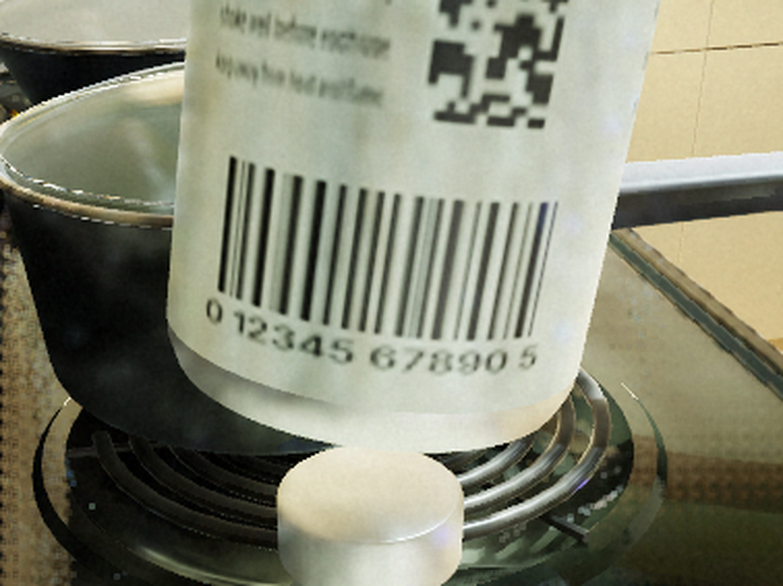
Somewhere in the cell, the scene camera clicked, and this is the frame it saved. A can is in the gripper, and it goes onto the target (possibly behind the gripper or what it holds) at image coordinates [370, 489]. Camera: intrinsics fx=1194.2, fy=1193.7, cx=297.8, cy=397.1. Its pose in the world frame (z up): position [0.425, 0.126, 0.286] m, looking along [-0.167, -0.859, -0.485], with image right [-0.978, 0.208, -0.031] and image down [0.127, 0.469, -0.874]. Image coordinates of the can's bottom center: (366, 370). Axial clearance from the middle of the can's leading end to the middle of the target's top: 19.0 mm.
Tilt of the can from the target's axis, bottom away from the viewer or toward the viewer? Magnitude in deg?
6° toward

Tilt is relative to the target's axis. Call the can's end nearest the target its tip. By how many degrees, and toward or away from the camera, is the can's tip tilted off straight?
6 degrees, toward the camera.

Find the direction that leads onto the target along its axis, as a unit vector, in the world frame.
[0.00, 0.00, -1.00]

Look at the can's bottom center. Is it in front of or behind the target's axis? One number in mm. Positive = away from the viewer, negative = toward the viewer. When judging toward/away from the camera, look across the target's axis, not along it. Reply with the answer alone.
-0.4

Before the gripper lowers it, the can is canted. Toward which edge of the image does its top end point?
Right

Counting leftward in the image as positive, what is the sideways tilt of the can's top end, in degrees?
-8°

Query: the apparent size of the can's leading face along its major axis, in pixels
389

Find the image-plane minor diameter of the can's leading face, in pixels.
144

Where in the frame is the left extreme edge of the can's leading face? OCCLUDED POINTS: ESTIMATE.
(175, 346)

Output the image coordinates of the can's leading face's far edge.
(363, 308)

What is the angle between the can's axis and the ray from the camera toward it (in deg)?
69

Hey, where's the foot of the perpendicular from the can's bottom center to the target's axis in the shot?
(369, 368)

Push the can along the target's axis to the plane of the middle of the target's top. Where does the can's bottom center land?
(366, 491)

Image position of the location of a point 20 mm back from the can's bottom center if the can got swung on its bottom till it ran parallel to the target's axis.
(365, 226)
